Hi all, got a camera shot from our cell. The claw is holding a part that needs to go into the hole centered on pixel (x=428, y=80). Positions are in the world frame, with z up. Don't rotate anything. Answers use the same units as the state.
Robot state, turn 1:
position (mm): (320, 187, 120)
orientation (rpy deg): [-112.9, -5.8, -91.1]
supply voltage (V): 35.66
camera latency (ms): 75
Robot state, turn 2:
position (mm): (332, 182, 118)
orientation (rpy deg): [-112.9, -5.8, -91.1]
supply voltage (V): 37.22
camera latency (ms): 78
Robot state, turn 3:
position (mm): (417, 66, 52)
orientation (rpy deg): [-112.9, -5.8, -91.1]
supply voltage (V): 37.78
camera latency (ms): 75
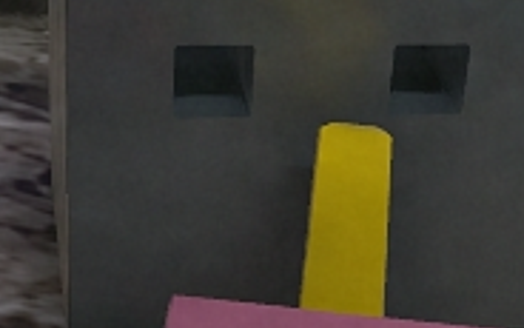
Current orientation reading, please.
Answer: [-112.9, -5.8, -91.1]
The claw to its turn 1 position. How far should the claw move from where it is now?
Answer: (-97, 121, 68)
